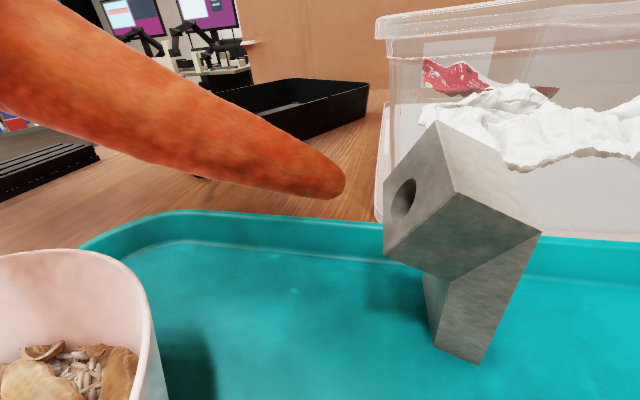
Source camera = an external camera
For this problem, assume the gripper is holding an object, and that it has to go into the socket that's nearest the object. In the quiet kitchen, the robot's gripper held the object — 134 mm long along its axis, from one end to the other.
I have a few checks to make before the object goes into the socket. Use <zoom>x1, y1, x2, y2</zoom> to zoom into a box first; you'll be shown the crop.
<zoom>210, 40, 510, 340</zoom>
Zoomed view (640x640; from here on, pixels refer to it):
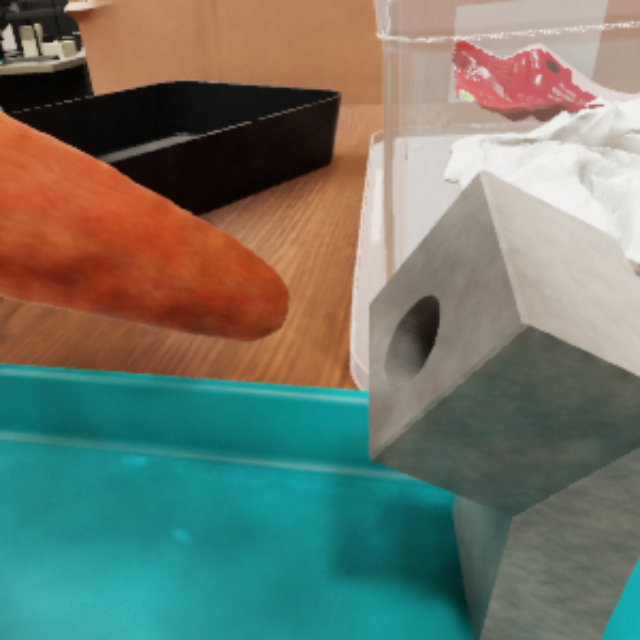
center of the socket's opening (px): (411,340)
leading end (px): (287,317)
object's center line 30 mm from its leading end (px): (53,215)
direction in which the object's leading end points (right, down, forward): [0.90, 0.37, 0.23]
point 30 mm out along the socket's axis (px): (214,252)
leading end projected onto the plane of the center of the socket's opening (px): (417,374)
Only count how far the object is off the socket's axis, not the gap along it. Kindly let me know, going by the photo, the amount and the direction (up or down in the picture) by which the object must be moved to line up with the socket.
Up, 3.9 mm
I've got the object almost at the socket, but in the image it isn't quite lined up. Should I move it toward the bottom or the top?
top
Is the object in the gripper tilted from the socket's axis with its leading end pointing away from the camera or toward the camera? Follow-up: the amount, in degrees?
away, 4 degrees
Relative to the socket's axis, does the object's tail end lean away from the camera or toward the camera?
toward
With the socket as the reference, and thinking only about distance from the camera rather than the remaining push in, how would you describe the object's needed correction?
Further from the camera
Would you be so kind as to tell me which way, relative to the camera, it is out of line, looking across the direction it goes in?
Toward the camera
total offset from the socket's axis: 6.9 mm
